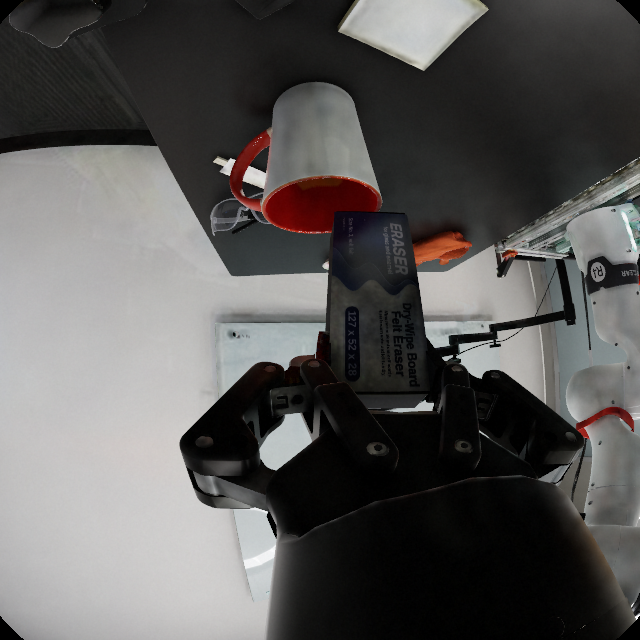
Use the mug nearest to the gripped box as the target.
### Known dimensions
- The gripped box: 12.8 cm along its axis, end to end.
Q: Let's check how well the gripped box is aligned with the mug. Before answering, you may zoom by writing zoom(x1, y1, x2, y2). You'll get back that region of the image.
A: zoom(160, 90, 540, 470)
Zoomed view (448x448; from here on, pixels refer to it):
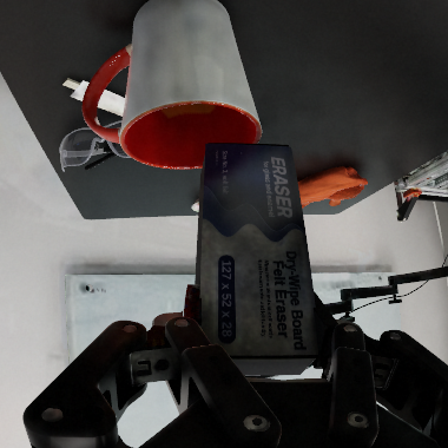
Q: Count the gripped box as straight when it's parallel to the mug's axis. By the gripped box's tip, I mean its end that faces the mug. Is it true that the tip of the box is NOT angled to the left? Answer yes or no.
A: yes
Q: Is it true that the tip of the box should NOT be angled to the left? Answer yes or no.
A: no
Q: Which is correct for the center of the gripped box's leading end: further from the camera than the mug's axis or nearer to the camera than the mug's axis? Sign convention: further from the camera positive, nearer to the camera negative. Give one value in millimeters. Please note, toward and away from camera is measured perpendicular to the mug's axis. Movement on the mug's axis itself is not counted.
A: 4.0
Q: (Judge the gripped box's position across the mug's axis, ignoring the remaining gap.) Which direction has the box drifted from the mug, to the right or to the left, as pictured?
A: It has drifted to the right.
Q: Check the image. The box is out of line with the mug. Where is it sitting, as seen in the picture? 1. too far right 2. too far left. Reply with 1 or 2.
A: 1
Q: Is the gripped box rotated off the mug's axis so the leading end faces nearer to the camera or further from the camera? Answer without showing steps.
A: further
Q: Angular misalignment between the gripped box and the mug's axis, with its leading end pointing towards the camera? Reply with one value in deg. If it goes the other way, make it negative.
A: -24
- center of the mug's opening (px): (191, 141)
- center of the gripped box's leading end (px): (243, 160)
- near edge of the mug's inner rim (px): (182, 105)
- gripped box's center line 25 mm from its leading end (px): (246, 188)
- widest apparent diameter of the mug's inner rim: 134 px
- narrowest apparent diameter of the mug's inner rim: 63 px
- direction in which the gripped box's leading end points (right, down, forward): [0.02, -0.86, 0.51]
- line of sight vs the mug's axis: 62 degrees
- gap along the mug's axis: 14.7 mm
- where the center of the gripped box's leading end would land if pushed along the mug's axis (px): (240, 139)
